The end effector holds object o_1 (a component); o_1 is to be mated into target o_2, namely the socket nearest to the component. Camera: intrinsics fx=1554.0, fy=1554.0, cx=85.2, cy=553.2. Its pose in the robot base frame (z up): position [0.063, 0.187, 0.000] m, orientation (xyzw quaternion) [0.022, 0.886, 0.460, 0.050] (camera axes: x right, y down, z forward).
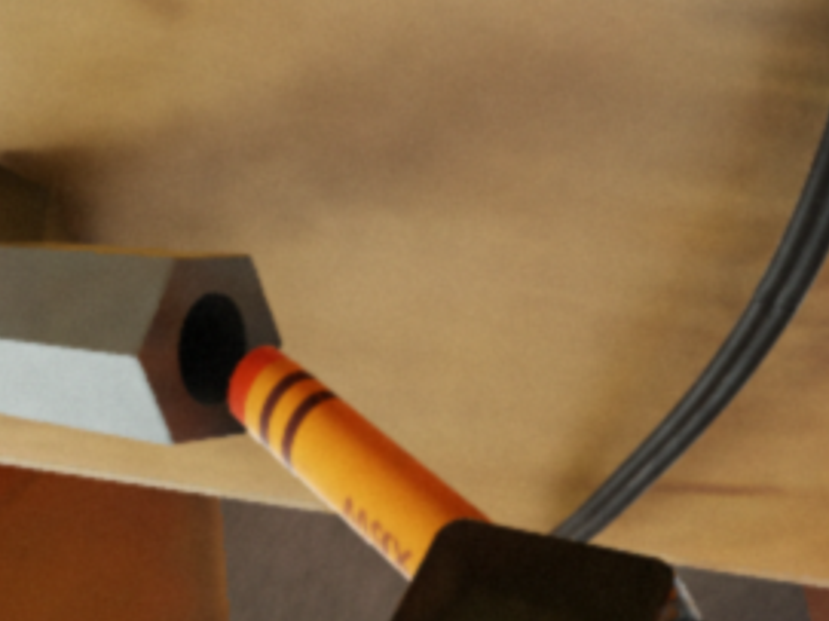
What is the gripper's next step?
Tilt the component's rear end 20° up in the image and 13° away from the camera, pivoting on its leading end. Shift the component 2.7 mm up in the image and 3.4 mm towards the camera. Then slide it straight in.

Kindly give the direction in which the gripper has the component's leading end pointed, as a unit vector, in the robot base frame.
[0.49, 0.29, -0.82]

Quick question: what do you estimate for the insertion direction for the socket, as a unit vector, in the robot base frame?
[0.74, 0.43, -0.52]

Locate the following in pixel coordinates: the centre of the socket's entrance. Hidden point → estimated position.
(212, 349)

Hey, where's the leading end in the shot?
(253, 381)

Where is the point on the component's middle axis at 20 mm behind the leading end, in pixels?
(356, 469)

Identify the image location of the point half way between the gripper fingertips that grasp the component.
(594, 589)

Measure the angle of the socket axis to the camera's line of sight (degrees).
47

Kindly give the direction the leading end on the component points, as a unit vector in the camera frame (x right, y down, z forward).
[-0.41, -0.51, 0.76]

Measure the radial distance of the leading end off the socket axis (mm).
4.3
